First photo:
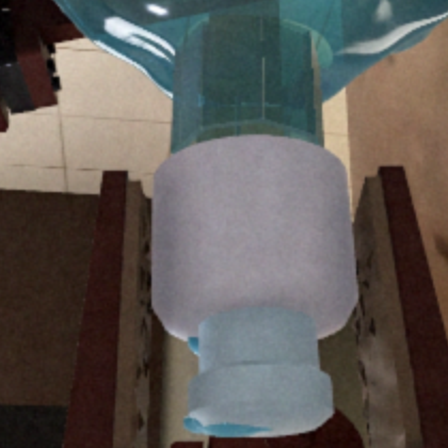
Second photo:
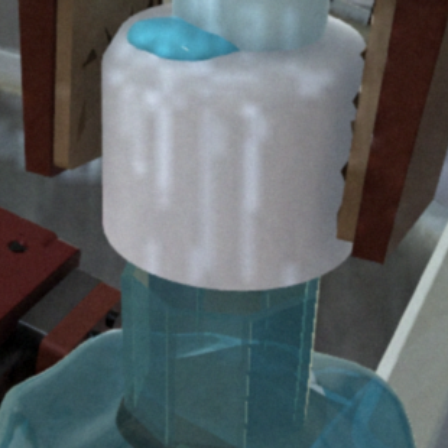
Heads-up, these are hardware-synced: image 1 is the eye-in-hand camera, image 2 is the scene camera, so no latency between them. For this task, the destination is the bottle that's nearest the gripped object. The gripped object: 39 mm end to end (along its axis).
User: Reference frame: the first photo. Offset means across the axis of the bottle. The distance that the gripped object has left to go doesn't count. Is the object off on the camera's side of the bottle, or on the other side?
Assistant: the camera's side
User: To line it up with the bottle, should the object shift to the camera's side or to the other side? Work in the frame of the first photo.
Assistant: the other side
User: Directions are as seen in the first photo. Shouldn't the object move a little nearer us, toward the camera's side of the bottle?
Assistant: No
